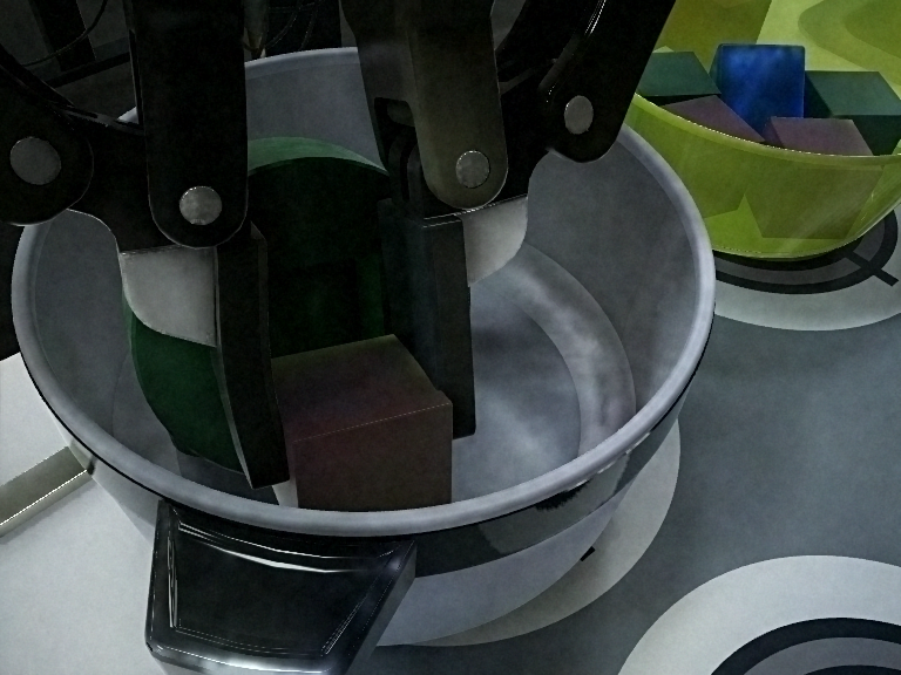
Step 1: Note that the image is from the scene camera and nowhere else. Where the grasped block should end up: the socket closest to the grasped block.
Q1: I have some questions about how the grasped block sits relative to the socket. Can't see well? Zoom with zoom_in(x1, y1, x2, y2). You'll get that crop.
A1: zoom_in(120, 185, 610, 675)
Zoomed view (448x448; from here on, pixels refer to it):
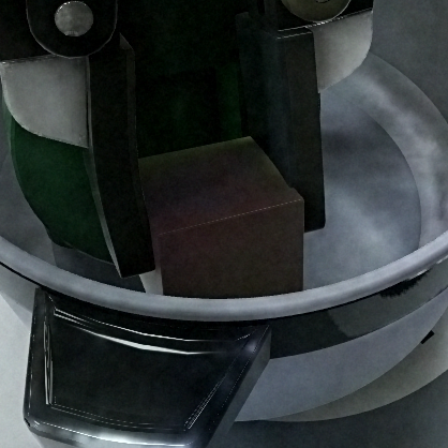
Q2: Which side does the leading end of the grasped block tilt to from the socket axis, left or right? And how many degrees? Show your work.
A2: Leading end at (193, 203)
20 mm back along its center line: (226, 260)
If it were straight, that would be at (227, 255)
The difference has a component of 0.8 px left
At about 5.58 px/mm, that's 0.8 / 5.58 = 0.1 mm
Its back end leans asin(0.1 / 20) = 0° that way
Answer: 0°
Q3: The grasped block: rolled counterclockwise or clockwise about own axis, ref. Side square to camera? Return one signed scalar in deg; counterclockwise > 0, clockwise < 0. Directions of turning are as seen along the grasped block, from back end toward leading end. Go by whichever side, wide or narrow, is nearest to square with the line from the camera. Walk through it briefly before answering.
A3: Across its leading end, its midline runs from (129, 217) to (252, 189)
Square to the camera, that would run from (136, 236) to (248, 171)
So it's rolled about 21° clockwise
Answer: -21
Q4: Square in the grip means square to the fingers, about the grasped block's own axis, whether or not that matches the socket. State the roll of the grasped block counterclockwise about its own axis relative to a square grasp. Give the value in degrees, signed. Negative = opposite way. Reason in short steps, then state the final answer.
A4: Across its leading end, its midline runs from (129, 217) to (252, 189)
Square in the fingers, that would run from (130, 218) to (252, 188)
So it's rolled about 1° clockwise
Answer: -1
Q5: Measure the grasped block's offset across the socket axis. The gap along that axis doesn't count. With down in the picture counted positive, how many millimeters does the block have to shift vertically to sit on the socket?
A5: -11.7 mm
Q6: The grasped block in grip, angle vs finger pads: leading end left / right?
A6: Left
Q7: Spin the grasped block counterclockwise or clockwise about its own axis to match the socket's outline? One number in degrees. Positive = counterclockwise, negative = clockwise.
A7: +1
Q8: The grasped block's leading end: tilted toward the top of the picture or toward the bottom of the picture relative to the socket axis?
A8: Up
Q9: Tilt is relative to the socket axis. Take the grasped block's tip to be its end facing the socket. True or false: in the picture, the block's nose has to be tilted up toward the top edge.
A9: False
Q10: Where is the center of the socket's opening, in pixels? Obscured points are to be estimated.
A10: (180, 133)
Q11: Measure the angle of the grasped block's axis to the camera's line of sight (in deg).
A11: 36°
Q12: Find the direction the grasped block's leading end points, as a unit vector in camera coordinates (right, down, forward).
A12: [-0.42, -0.43, 0.80]
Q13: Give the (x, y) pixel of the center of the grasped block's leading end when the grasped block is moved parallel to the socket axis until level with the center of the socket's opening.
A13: (182, 185)
